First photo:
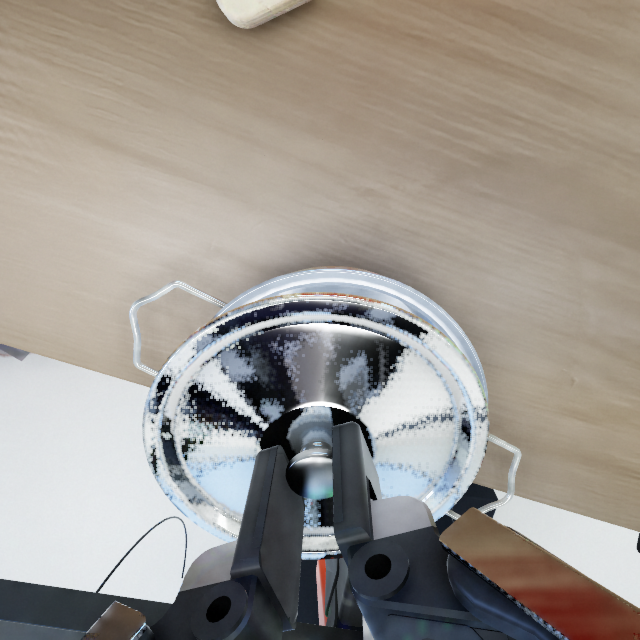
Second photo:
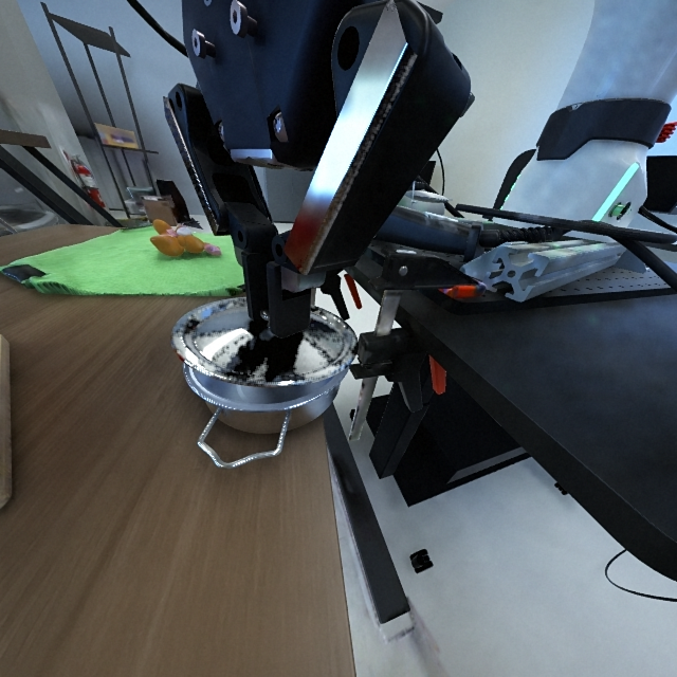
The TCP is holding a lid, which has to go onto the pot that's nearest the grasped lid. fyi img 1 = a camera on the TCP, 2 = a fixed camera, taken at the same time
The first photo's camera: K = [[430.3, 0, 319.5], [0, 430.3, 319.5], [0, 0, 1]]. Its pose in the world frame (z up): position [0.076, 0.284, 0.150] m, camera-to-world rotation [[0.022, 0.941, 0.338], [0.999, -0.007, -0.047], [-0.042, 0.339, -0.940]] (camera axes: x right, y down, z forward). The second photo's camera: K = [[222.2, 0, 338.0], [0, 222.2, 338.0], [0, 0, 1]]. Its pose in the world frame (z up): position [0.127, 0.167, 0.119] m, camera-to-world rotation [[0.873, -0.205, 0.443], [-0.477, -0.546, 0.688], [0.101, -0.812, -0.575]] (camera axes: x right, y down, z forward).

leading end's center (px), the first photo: (317, 442)
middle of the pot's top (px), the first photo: (331, 419)
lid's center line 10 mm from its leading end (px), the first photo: (317, 468)
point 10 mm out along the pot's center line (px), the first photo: (331, 438)
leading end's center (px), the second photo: (275, 332)
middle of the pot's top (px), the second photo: (274, 345)
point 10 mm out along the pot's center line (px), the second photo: (273, 332)
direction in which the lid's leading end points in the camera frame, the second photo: [-0.19, 0.86, 0.47]
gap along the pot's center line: 12 mm
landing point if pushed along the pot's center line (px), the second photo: (276, 348)
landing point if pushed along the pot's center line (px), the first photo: (318, 419)
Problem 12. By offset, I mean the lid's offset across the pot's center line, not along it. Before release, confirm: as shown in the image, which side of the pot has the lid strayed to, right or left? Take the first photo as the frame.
Left
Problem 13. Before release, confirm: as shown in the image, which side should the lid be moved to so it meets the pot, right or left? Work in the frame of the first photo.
Right
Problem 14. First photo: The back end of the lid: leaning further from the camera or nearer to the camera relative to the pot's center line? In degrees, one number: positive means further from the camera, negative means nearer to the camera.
7
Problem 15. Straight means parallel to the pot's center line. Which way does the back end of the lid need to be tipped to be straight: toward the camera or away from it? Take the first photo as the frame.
The back end needs to be tipped toward the camera.
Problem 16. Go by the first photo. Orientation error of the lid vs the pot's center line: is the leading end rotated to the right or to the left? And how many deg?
4° left
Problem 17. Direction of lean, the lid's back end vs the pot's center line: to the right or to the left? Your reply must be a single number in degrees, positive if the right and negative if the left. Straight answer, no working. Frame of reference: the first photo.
4
